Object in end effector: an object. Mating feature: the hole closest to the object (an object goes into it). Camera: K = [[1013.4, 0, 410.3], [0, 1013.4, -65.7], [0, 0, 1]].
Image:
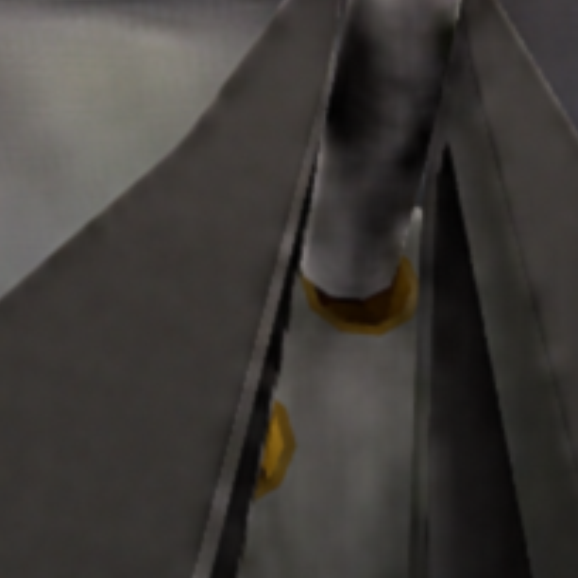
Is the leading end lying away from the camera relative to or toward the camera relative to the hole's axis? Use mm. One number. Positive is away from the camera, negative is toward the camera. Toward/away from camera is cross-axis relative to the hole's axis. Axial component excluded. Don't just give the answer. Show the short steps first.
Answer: Leading end at (347, 259), hole at (361, 283)
Gap along the axis ≈ 15.4 mm
Pushed straight in, it lands at (331, 333)
Its miss has a component of 55.9 px toward the camera
Scale that way ≈ 7.21 px/mm
Offset = 55.9 / 7.21 = 7.8 mm
=> -7.8
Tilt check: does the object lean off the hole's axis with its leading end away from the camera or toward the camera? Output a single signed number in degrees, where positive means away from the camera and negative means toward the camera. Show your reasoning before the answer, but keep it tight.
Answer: Leading end at (347, 259)
30 mm back along its center line: (385, 70)
If it were straight, that would be at (388, 71)
The difference has a component of 0.7 px away from the camera
At about 7.48 px/mm, that's 0.7 / 7.48 = 0.1 mm
Its rear end leans asin(0.1 / 30) = 0° that way
=> 0
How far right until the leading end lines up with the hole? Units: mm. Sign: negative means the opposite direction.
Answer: 2.3
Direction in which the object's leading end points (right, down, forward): [-0.16, 0.79, 0.60]
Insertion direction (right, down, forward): [-0.17, 0.78, 0.60]
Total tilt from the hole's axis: 1°
